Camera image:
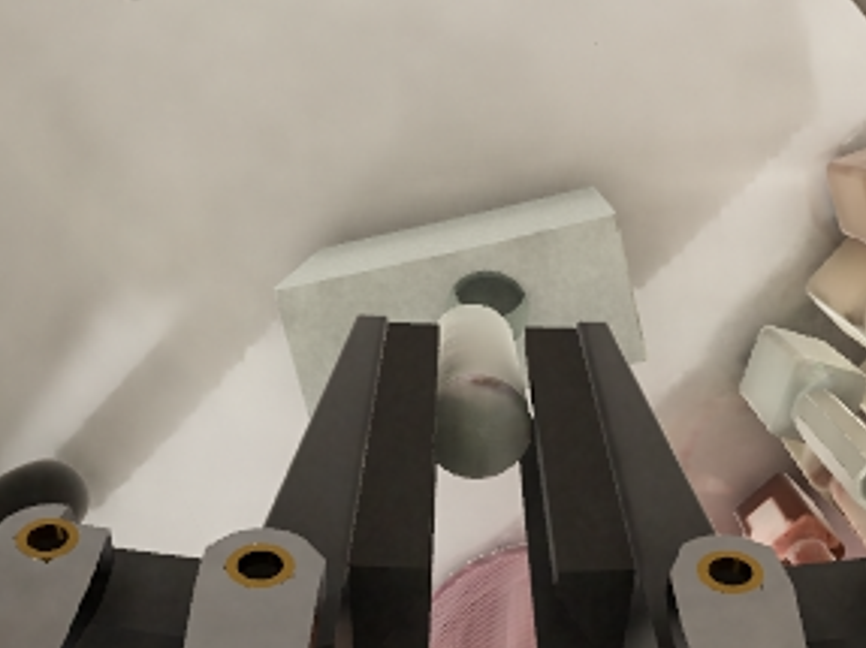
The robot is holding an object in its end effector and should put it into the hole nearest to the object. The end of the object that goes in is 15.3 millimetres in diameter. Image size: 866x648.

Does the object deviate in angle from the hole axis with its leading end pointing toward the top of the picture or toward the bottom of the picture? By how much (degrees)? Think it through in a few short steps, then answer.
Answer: Leading end at (472, 342)
30 mm back along its center line: (478, 390)
If it were straight, that would be at (463, 394)
The difference has a component of 4.2 px toward the top of the picture
At about 6.24 px/mm, that's 4.2 / 6.24 = 0.7 mm
Its back end leans asin(0.7 / 30) = 1° that way, so its leading end points toward the bottom of the picture
Answer: down, 1 degree
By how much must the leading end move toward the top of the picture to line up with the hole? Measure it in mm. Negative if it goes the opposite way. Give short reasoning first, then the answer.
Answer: Leading end at (472, 342), hole at (487, 311)
Gap along the axis ≈ 23.8 mm
Pushed straight in, it lands at (476, 312)
Its miss has a component of 1.0 px toward the bottom of the picture
Scale that way ≈ 4.7 px/mm
Offset = 1.0 / 4.7 = 0.2 mm
Answer: 0.2
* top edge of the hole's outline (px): (487, 269)
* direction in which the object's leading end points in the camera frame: [-0.06, 0.02, 1.00]
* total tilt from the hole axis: 4 degrees
